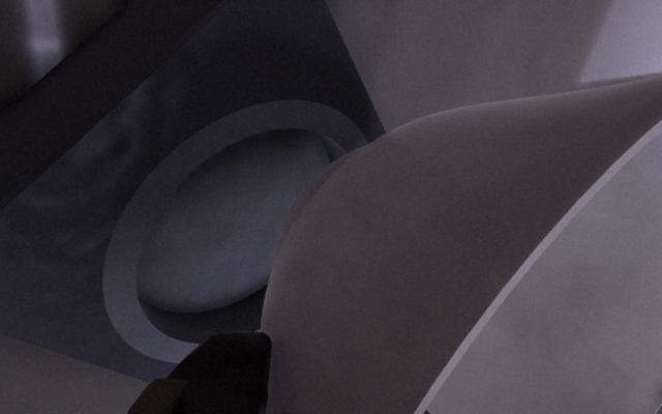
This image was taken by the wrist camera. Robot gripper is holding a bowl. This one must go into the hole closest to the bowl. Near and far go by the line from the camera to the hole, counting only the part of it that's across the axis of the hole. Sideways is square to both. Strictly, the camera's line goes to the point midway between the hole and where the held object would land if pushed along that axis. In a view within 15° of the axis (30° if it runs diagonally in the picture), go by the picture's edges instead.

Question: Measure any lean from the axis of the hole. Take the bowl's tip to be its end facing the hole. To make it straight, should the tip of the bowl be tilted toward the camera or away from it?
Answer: The tip should be tilted 7° toward the camera.
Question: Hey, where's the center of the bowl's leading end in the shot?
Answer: (360, 238)
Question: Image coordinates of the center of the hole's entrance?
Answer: (262, 244)
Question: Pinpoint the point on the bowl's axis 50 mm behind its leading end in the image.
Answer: (511, 353)
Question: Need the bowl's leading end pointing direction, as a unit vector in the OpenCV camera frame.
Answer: [-0.58, -0.42, 0.70]
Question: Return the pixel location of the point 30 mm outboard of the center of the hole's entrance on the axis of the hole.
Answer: (315, 300)
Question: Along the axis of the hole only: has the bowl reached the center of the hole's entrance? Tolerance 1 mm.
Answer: No
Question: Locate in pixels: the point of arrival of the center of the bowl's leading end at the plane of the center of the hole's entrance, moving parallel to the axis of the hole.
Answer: (290, 180)
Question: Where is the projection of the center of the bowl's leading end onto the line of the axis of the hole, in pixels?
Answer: (324, 309)
